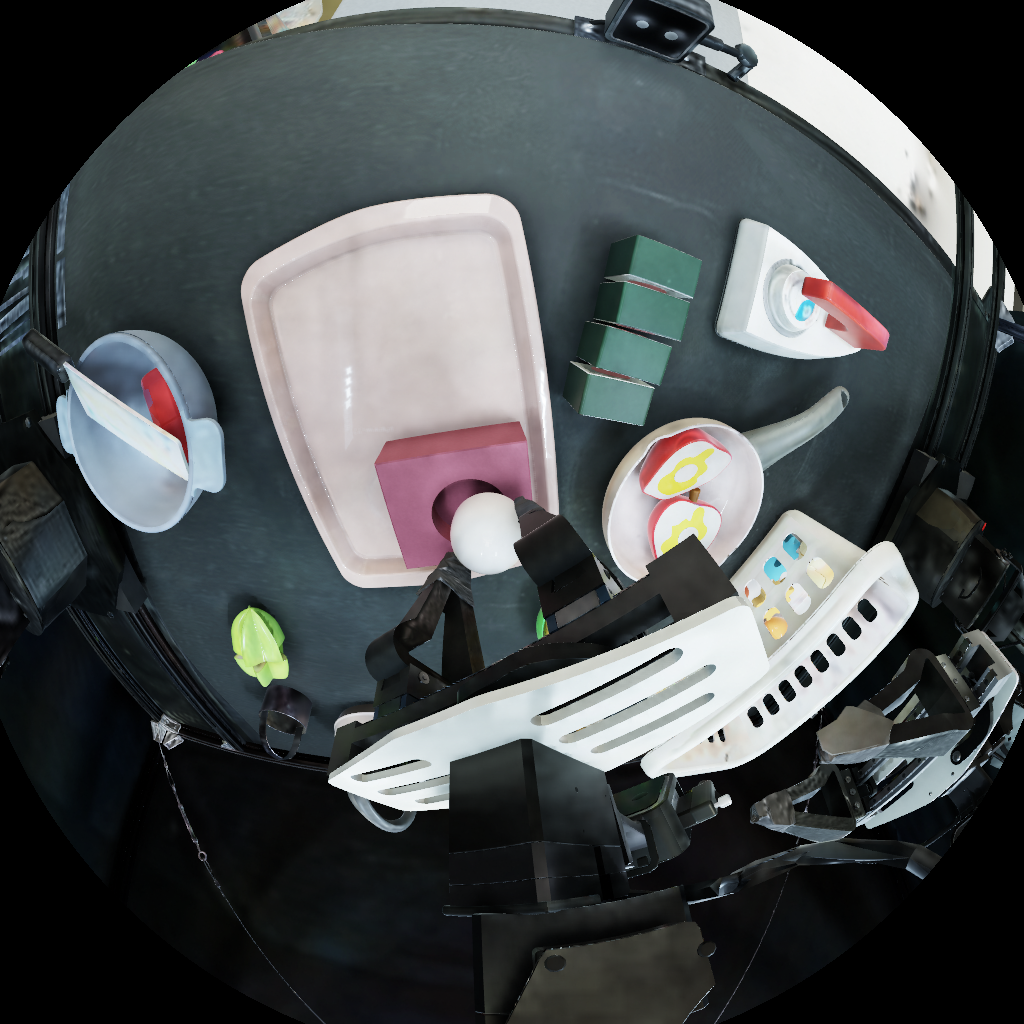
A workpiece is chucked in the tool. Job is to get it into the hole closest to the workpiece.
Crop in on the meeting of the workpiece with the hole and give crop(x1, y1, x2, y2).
crop(430, 410, 620, 600)
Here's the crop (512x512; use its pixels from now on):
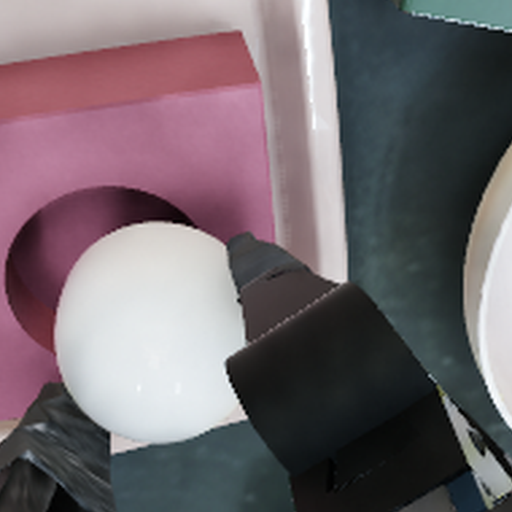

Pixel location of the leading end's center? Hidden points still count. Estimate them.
x=162, y=315

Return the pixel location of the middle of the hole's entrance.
x=110, y=281

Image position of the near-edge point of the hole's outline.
x=103, y=185

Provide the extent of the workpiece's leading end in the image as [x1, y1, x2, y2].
[62, 220, 262, 401]

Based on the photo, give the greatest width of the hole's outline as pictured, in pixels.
211 px

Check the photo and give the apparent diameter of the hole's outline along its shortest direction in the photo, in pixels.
180 px

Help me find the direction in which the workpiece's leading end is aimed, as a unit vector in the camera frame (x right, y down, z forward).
[0.02, -0.40, 0.92]

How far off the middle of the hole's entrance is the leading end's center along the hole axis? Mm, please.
6.6 mm

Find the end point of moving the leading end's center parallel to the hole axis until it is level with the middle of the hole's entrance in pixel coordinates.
x=160, y=296

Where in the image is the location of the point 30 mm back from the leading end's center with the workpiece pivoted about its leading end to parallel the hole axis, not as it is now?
x=172, y=414

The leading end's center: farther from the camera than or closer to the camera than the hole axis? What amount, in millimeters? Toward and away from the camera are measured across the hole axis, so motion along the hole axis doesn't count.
Farther, 4.1 mm

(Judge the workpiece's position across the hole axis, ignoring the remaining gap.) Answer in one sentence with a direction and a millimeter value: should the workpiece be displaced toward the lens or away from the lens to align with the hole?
It should be displaced 4.1 mm toward the lens.

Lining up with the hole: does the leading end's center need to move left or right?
Left

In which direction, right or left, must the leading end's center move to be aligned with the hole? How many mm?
Left, 9.5 mm

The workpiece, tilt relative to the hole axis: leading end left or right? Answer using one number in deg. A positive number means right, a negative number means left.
+7

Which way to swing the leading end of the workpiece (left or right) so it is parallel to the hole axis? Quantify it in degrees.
Left, 7°

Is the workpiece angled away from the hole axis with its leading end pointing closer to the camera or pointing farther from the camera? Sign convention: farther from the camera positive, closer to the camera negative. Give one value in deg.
+8
